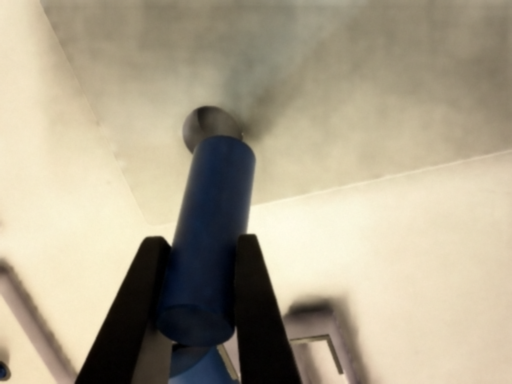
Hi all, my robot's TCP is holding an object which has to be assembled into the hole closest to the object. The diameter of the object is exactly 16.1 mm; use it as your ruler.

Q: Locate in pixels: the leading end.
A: (224, 157)
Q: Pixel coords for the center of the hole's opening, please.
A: (212, 135)
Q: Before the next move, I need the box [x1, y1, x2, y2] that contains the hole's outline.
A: [182, 106, 242, 163]
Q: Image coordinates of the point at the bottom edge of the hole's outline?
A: (213, 164)
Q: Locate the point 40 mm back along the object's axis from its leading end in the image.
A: (201, 289)
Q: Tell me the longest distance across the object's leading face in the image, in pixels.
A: 63 px
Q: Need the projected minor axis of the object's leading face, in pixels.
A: 45 px
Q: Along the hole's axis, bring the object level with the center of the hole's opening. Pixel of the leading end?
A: (233, 143)
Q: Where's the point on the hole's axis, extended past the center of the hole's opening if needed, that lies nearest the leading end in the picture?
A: (201, 149)
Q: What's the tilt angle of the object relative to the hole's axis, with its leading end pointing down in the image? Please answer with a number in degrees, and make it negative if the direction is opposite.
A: -19
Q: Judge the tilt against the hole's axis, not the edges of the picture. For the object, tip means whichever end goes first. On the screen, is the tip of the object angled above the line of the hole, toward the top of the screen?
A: Yes
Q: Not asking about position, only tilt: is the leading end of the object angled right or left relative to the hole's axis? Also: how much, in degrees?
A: left, 6°
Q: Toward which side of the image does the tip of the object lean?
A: Left
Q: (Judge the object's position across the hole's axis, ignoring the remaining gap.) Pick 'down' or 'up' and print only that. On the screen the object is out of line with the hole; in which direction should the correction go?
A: up
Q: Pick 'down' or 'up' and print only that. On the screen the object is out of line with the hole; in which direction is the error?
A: down
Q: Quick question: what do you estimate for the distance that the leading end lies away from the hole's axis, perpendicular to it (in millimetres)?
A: 6.2 mm
